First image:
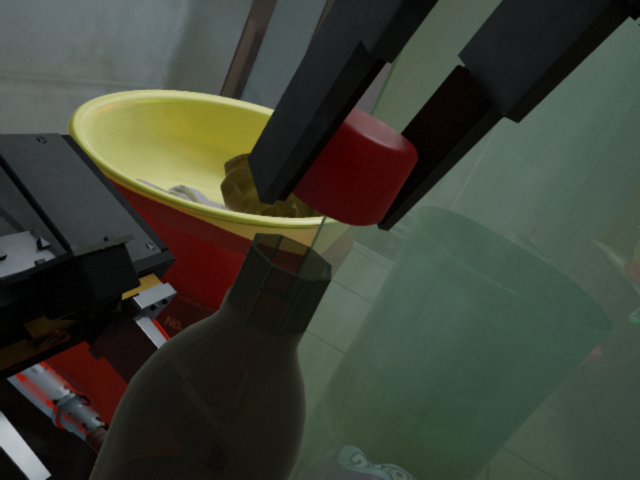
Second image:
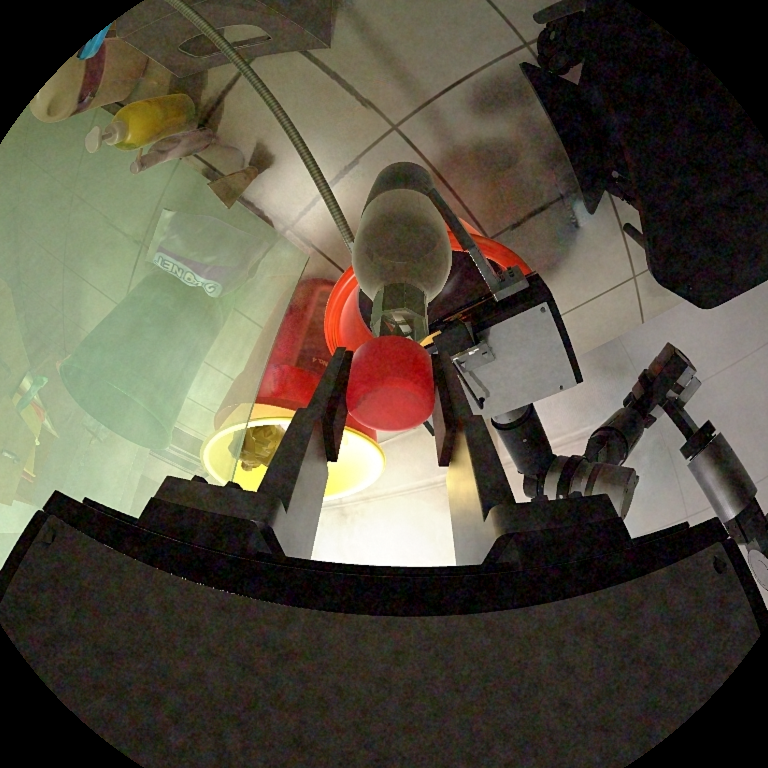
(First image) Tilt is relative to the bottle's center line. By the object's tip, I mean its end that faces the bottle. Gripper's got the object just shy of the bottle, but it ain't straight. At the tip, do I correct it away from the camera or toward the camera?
Toward
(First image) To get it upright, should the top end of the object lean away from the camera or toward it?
away
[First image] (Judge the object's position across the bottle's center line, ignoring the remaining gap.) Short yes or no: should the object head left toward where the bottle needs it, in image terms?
Yes
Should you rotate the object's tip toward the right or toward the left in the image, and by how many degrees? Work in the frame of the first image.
Toward the right, 2°
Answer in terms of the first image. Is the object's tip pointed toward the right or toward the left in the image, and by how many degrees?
Toward the left, 2°
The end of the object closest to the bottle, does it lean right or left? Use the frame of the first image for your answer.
It leans left.
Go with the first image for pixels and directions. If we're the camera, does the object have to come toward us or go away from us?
toward us
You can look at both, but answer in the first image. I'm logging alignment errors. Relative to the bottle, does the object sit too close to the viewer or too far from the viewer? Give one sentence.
It sits too far from the viewer.
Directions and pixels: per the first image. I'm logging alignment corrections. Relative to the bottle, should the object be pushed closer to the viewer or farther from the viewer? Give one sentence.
It should be pushed closer to the viewer.
